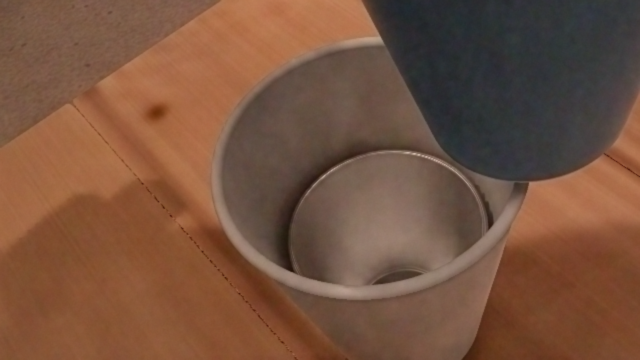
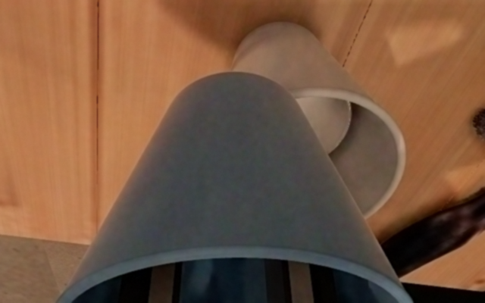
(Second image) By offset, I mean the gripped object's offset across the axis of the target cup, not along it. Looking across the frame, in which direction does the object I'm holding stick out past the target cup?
To the left.

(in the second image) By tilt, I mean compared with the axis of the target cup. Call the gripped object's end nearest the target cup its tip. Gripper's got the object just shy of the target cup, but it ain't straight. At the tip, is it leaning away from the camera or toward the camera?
Toward

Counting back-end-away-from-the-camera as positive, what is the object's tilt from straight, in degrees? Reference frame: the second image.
3 degrees

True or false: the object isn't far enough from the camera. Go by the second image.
True
